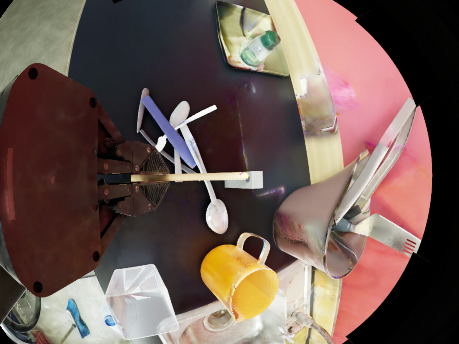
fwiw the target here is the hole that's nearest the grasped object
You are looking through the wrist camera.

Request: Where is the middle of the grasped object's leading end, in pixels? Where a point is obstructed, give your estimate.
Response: [248, 175]

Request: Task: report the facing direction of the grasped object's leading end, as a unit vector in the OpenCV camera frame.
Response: [0.91, -0.01, 0.41]

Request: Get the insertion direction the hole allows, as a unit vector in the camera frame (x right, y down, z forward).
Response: [0.89, -0.01, 0.46]

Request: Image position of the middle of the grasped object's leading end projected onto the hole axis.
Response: [244, 178]

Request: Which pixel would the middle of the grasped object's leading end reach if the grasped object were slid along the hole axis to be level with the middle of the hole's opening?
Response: [251, 175]

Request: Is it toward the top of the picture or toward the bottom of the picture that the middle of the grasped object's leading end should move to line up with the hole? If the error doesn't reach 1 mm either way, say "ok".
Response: down

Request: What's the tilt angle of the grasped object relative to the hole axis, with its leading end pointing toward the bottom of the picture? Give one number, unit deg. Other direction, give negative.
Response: 0

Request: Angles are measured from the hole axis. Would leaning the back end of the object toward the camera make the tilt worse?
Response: No

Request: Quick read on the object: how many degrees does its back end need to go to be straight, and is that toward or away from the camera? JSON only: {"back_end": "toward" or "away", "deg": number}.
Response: {"back_end": "toward", "deg": 3}

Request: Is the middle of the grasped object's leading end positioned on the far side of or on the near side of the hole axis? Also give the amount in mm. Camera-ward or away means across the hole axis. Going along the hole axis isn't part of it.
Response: Hard to tell from this view: somewhere between 11.0 mm to the near side and 0.0 mm. I'd look again from closer, or from another side.
